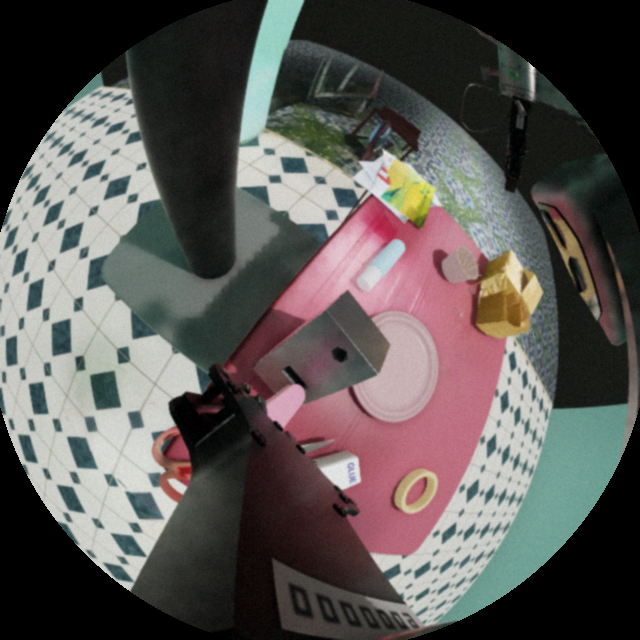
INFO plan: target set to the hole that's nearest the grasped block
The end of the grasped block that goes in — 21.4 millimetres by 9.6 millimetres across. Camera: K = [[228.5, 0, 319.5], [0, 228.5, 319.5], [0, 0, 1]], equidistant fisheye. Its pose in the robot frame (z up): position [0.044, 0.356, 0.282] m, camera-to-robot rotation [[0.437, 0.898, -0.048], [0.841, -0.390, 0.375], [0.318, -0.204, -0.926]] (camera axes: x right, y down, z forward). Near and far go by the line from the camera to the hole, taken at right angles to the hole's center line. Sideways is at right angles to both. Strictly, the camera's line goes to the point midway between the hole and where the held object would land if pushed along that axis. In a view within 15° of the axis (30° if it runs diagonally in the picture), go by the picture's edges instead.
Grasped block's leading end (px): (299, 389)
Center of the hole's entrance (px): (294, 379)
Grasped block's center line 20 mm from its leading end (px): (284, 403)
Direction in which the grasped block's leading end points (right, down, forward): [0.50, -0.36, 0.78]
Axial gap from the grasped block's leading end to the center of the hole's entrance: 4.2 mm
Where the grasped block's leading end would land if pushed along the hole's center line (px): (302, 385)
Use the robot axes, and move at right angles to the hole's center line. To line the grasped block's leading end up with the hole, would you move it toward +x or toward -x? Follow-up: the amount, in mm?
7.8 mm -x
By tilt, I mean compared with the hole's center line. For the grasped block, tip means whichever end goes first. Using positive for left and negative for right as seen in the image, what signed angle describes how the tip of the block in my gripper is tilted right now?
-5°
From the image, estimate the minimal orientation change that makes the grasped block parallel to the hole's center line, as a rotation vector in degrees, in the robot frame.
[-1, 2, 4]
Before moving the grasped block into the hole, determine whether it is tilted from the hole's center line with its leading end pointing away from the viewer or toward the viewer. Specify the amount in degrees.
1° away
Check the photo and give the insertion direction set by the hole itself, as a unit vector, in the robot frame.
[-0.22, 0.83, -0.50]
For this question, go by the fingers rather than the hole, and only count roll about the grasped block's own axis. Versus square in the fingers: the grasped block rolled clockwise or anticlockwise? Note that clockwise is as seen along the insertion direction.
Clockwise
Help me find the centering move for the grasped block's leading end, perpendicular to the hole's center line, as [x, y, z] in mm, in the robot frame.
[-7.8, -2.8, -1.2]
